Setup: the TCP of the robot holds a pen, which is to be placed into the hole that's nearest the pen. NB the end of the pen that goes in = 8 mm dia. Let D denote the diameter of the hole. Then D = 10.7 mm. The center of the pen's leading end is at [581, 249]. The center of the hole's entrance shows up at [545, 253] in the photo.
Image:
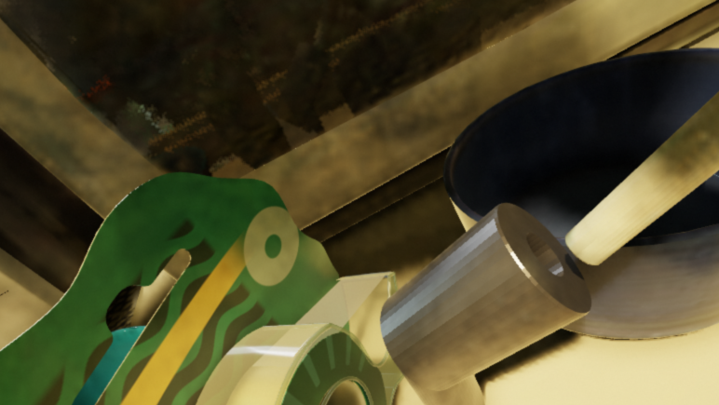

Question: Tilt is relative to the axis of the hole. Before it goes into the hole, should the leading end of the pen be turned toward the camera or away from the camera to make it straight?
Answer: toward
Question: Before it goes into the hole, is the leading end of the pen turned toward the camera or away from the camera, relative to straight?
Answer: away
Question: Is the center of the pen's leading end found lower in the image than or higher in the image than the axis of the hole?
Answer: Lower
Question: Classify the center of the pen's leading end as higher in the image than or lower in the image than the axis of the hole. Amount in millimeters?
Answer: Lower, 3 mm
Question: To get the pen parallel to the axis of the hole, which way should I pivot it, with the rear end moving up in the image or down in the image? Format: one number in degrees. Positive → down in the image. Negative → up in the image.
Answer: 7
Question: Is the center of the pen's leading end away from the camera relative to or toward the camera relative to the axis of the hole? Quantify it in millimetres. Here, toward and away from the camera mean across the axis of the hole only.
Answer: 0 mm
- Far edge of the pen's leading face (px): [589, 243]
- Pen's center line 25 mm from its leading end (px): [705, 142]
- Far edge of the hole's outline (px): [552, 249]
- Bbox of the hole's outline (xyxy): [526, 232, 563, 276]
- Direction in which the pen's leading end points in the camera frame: [-0.36, 0.62, 0.69]
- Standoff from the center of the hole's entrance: 6 mm
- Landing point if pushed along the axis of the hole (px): [556, 266]
